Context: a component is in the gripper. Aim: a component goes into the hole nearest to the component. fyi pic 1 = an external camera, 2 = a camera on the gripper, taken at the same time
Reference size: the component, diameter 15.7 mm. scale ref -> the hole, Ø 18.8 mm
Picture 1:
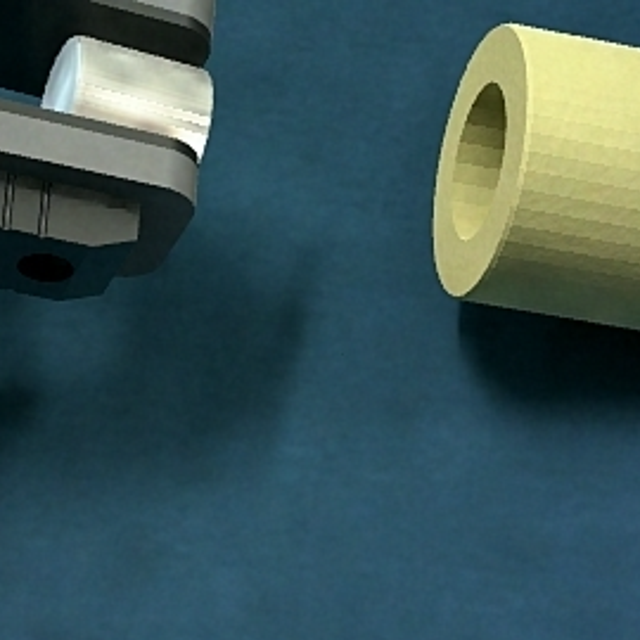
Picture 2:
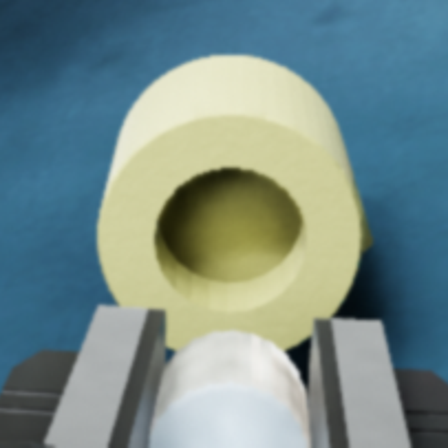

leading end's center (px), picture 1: x=188, y=135
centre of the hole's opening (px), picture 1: x=478, y=161
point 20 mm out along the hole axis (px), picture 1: x=316, y=131
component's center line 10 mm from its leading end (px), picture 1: x=108, y=114
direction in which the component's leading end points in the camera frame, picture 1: [0.92, 0.21, 0.32]
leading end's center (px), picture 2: x=229, y=403
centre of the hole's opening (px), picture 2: x=230, y=240
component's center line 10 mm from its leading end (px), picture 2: x=228, y=438
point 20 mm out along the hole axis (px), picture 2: x=230, y=302
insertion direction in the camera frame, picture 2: [-0.03, -0.23, 0.97]
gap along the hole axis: 34.0 mm
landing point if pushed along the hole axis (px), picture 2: x=230, y=282
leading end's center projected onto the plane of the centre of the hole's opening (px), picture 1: x=462, y=184
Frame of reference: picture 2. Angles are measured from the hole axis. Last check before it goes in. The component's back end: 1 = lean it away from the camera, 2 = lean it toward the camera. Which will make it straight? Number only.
1
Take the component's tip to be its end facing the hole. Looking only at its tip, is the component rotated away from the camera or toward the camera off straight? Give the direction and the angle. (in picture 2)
Away from the camera, 7°
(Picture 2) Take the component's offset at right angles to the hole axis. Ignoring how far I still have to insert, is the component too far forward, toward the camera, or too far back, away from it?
It's too far back.
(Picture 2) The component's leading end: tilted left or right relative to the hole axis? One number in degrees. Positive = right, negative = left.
1
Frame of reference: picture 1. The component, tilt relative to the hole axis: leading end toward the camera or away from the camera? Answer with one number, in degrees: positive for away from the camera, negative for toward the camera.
5
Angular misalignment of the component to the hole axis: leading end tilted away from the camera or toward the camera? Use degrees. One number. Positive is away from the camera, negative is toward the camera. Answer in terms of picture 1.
5
